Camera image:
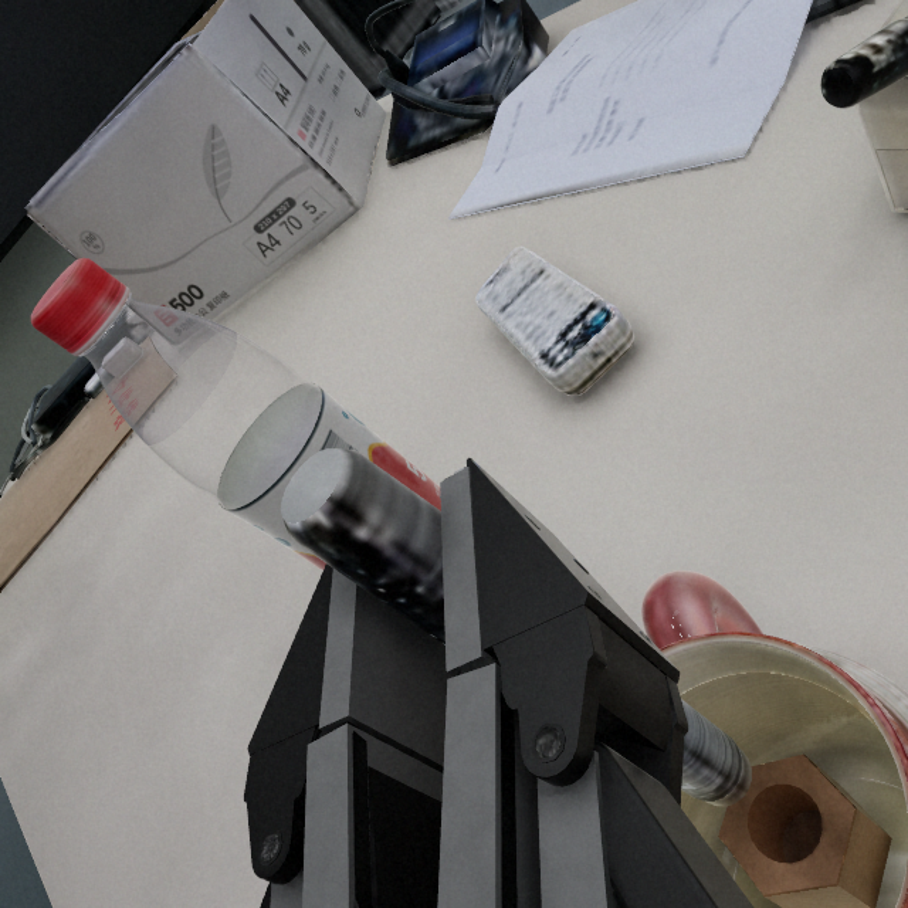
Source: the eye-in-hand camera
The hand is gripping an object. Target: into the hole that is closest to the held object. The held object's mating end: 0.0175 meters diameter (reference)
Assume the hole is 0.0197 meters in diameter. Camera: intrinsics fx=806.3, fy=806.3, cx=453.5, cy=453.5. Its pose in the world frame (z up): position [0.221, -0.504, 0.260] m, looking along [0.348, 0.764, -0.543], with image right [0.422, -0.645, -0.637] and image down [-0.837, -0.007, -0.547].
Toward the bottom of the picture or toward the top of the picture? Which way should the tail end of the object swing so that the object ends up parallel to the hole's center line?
up
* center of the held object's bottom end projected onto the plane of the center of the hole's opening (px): (762, 803)
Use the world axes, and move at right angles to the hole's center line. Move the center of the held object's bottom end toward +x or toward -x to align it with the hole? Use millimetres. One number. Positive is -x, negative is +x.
2.7
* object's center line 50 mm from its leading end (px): (626, 707)
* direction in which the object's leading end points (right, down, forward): [0.62, 0.53, 0.57]
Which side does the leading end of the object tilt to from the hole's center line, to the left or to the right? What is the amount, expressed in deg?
left, 1.0°
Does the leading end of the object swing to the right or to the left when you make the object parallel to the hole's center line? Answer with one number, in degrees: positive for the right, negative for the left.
1.0
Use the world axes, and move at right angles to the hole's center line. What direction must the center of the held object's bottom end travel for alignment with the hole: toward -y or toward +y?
-y
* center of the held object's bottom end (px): (724, 775)
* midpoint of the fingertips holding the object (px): (447, 547)
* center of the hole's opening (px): (783, 822)
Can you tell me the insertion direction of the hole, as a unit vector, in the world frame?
[0.00, 0.00, -1.00]
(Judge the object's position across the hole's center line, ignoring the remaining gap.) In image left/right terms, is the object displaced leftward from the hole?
Yes
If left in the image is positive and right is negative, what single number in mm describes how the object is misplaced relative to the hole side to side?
+4.1 mm
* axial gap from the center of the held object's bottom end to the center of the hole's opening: 22.9 mm
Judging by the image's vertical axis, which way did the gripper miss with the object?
Up
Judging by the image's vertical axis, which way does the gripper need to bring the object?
Down
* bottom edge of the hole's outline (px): (795, 862)
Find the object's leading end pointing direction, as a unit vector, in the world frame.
[0.02, 0.03, -1.00]
